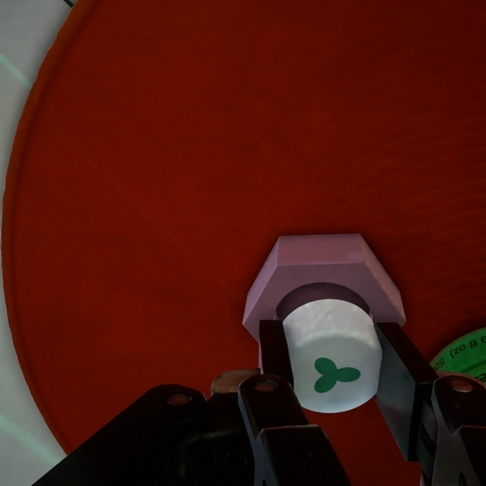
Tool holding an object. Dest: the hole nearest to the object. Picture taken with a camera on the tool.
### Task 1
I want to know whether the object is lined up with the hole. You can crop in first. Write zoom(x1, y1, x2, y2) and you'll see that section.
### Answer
zoom(200, 200, 410, 410)
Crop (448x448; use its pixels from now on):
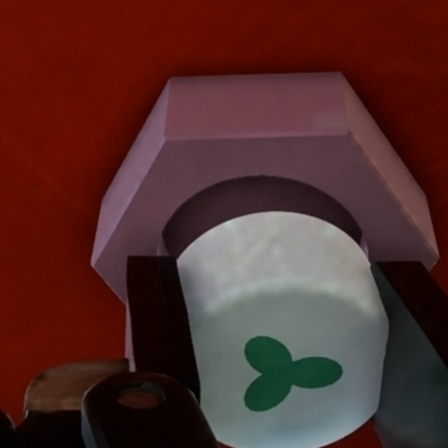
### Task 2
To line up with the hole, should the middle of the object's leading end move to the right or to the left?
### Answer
Left
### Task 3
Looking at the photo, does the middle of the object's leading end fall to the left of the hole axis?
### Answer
No
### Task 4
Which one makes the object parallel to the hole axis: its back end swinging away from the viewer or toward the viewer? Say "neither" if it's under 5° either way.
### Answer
neither
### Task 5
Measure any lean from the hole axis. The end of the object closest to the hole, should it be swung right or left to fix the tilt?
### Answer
It should be swung right.
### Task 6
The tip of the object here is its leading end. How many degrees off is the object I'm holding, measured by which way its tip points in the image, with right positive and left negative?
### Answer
-7°
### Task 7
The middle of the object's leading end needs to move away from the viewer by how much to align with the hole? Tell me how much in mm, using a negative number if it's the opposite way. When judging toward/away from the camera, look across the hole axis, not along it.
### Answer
+3.1
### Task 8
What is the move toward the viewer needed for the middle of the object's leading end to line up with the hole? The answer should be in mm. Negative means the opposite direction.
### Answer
-3.1
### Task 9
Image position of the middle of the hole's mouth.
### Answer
x=261, y=263
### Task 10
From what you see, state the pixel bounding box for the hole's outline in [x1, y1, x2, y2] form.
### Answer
[156, 175, 368, 344]
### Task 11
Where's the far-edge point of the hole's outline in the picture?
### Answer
x=263, y=344
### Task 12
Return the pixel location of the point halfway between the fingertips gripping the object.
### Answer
x=273, y=326
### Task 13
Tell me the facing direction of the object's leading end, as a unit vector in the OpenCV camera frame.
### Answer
[-0.01, -0.47, 0.88]
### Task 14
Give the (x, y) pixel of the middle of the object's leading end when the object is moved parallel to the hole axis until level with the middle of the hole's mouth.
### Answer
x=266, y=246
